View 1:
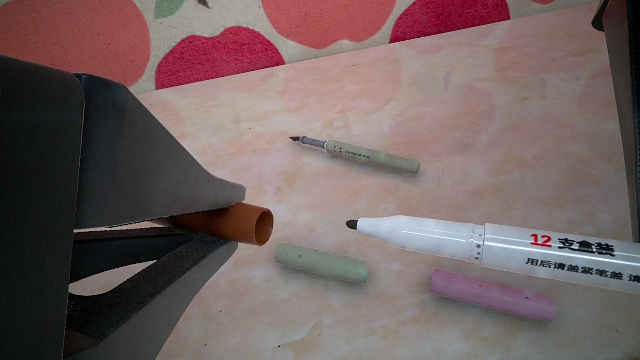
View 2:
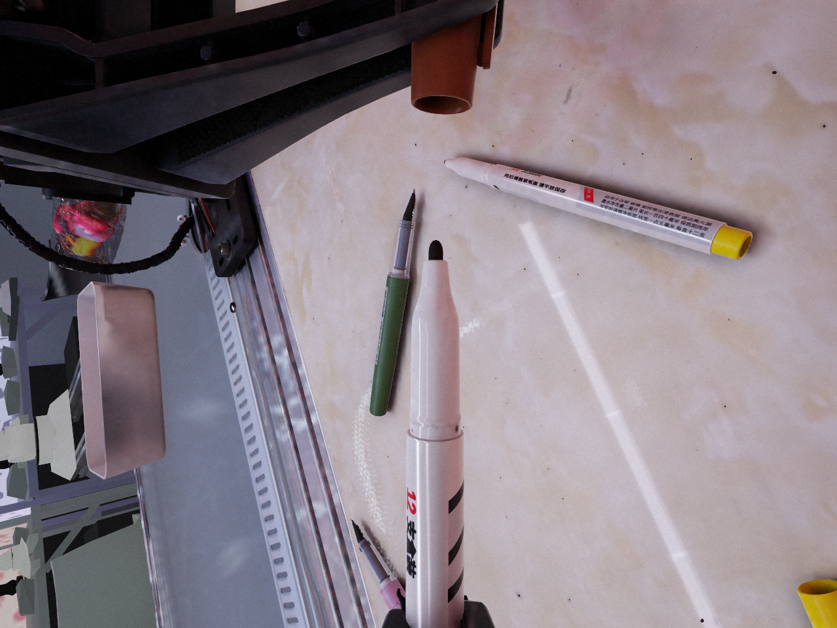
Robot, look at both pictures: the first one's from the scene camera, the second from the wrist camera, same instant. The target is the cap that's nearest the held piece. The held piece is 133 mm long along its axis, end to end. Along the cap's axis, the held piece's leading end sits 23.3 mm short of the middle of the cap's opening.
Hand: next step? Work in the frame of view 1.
Swing the held piece's rear end 3° nearer to the camera, pivoting on its leading end. Shift the held piece 5 mm toward the bottom of the picture. Then guide it straight in.
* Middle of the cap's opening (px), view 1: [264, 227]
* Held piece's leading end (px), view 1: [345, 223]
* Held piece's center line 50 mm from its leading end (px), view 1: [567, 257]
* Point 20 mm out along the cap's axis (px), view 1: [329, 241]
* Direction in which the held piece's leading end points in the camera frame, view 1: [-0.93, -0.11, 0.34]
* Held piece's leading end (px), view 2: [435, 239]
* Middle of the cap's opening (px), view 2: [441, 105]
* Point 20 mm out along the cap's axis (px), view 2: [434, 222]
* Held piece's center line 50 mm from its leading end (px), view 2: [435, 527]
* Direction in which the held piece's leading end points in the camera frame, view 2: [0.00, -1.00, -0.08]
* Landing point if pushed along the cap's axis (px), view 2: [444, 94]
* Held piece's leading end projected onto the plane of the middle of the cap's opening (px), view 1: [268, 208]
